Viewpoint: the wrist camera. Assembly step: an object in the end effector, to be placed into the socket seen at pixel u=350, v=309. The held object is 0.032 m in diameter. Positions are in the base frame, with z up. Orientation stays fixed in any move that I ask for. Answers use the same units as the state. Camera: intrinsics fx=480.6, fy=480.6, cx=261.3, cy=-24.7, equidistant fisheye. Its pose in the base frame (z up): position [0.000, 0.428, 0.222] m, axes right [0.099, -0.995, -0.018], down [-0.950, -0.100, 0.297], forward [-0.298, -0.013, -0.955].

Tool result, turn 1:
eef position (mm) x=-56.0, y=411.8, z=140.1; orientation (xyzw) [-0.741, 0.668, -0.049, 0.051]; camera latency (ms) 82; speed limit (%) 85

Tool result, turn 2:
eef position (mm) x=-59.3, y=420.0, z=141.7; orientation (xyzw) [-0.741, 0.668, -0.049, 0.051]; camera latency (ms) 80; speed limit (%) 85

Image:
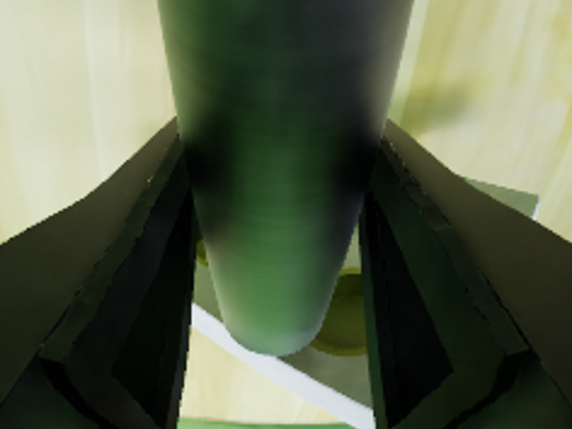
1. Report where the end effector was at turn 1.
x=-56.0, y=411.8, z=140.1
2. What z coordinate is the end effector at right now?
141.7
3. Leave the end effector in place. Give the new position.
x=-59.3, y=420.0, z=141.7
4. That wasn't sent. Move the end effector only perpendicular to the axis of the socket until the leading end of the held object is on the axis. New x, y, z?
x=-53.3, y=396.1, z=135.3
